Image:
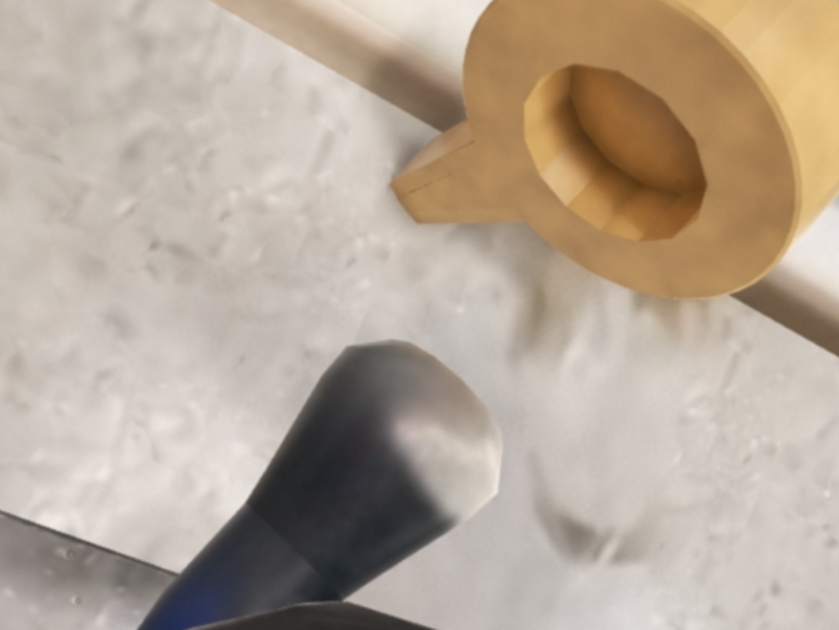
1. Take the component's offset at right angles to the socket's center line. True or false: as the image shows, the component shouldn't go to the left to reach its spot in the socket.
False
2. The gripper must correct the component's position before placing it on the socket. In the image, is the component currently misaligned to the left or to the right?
To the right
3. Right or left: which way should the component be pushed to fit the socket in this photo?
It should be pushed to the left.
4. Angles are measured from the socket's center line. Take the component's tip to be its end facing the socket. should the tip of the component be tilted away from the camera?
yes
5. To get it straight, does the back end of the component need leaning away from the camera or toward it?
Toward the camera
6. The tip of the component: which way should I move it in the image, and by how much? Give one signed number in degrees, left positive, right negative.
2°
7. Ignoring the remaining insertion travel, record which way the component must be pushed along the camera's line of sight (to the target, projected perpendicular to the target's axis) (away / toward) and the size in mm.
Toward, 2.8 mm
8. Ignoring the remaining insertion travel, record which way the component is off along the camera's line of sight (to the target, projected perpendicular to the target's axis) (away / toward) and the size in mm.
Away, 2.8 mm
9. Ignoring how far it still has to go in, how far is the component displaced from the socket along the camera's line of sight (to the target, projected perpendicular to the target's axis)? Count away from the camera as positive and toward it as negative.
+2.8 mm
